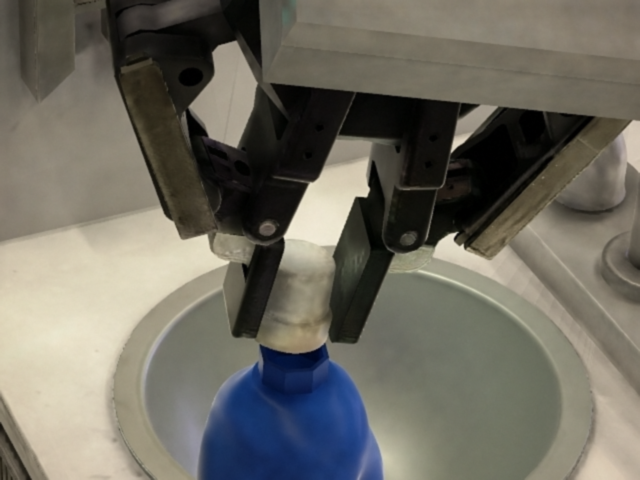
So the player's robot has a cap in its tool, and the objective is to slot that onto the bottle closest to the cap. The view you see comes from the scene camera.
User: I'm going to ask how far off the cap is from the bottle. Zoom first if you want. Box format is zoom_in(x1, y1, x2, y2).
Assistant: zoom_in(210, 220, 380, 390)
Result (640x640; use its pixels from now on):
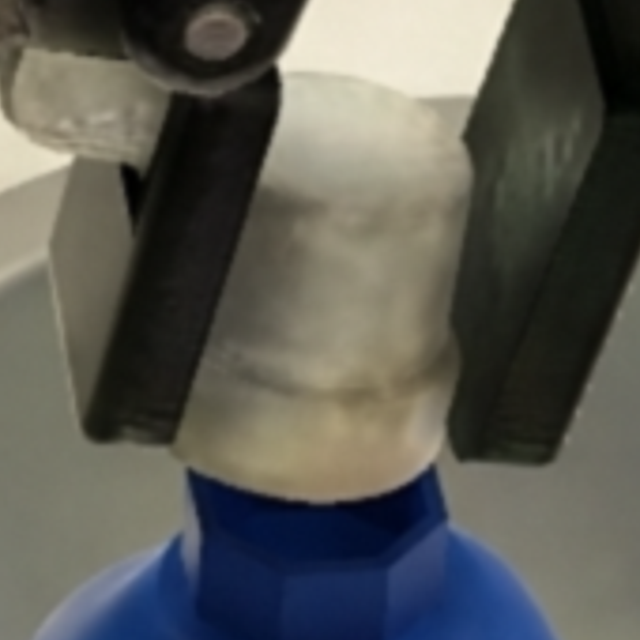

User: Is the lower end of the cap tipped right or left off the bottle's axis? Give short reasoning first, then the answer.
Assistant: Lower end at (276, 403)
20 mm back along its center line: (338, 183)
If it were straight, that would be at (285, 185)
The difference has a component of 52.5 px right
At about 13.87 px/mm, that's 52.5 / 13.87 = 3.8 mm
Its back end leans asin(3.8 / 20) = 11° that way, so its lower end points left
Answer: Left

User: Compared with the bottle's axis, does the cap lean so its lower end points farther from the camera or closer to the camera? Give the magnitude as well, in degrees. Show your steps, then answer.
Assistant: If it were straight, the cap would be seen about 52° from end-on
It's seen about 56° from end-on
Its back end leans 56 - 52 = 4° farther from the camera, so its lower end points closer to the camera
Answer: Closer, 4°

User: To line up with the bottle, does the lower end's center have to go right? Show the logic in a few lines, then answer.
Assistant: Lower end at (276, 403), bottle at (316, 491)
Gap along the axis ≈ 8.1 mm
Pushed straight on, it lands at (273, 489)
Its miss has a component of 43.0 px left
Scale that way ≈ 13.54 px/mm
Offset = 43.0 / 13.54 = 3.2 mm
Answer: Yes

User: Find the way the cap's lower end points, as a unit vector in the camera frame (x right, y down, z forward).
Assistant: [-0.23, 0.81, 0.53]

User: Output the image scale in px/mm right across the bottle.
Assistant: 13.5
